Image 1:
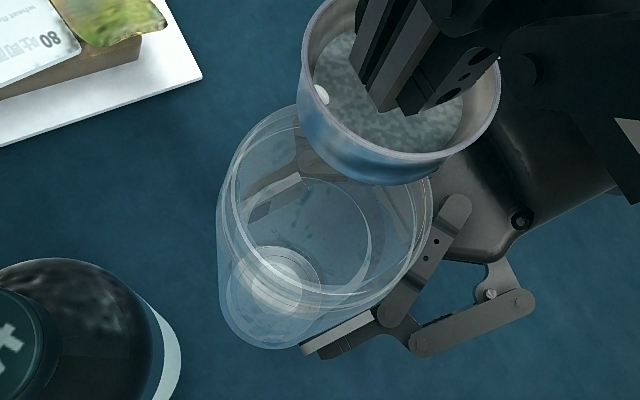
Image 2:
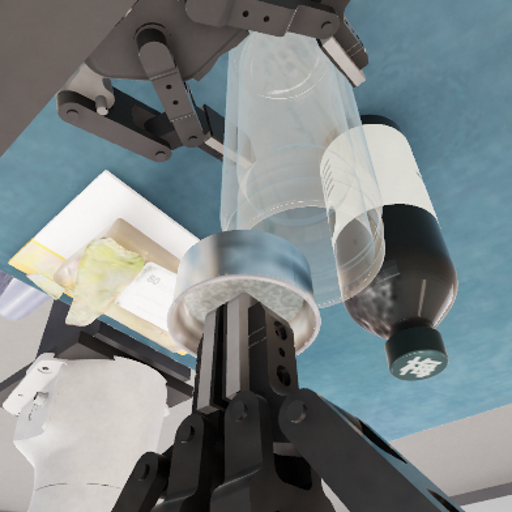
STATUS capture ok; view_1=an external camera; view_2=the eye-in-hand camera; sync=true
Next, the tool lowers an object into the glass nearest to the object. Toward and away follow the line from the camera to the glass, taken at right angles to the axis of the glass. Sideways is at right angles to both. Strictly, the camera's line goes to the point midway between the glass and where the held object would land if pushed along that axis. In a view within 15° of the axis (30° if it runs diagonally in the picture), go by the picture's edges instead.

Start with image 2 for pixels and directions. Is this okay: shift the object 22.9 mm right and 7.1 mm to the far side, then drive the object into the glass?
Yes. It's already straight, so go ahead.
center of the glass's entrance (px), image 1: [333, 192]
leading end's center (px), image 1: [379, 108]
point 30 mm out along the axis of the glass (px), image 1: [358, 149]
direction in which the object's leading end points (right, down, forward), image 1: [-0.18, 0.33, 0.93]
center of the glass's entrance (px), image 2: [305, 262]
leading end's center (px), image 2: [244, 278]
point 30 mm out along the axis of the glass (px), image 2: [312, 324]
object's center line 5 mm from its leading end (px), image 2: [244, 289]
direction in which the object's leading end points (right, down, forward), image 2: [-0.03, -0.79, 0.61]
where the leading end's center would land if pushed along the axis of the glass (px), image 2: [244, 253]
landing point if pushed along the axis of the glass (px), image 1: [367, 128]
